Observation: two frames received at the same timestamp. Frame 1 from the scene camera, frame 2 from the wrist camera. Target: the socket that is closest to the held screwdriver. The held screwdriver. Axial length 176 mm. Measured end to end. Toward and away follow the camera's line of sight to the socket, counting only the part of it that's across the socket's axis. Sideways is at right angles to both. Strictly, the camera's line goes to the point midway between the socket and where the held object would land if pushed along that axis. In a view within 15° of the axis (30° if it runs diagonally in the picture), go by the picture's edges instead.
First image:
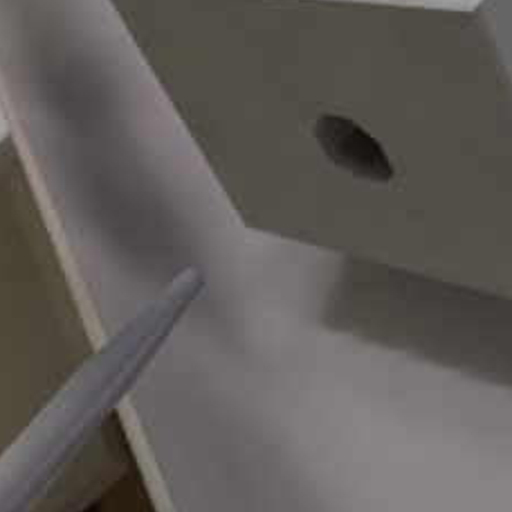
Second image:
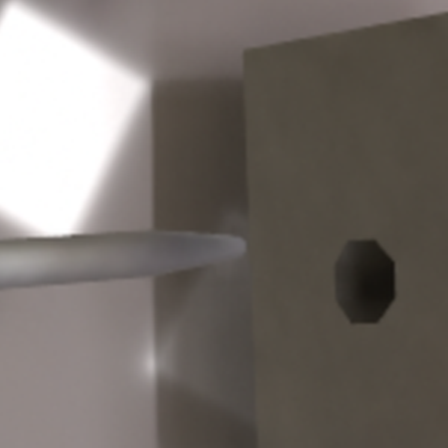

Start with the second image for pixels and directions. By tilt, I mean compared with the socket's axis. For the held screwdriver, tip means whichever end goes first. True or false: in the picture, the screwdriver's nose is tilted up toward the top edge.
True
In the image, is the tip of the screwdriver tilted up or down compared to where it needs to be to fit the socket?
up
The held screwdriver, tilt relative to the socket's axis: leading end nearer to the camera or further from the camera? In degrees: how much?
Further, 1°
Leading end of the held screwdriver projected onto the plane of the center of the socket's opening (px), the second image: (369, 246)
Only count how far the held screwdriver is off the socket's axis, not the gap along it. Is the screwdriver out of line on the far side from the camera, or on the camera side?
On the camera side, 1 mm.
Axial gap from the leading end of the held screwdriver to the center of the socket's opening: 25 mm
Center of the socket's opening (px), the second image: (362, 281)
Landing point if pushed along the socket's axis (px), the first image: (321, 137)
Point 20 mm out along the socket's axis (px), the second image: (260, 283)
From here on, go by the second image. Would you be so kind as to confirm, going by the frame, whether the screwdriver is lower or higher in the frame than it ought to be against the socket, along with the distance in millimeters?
Higher, 5 mm
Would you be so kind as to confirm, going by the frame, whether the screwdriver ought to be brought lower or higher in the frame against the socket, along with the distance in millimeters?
Lower, 5 mm
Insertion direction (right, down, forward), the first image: [0.60, -0.64, 0.48]
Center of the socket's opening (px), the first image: (353, 151)
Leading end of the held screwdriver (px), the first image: (197, 274)
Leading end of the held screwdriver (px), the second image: (240, 246)
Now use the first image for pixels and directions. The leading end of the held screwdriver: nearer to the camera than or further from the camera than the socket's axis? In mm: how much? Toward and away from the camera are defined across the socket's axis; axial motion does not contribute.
Further, 3 mm
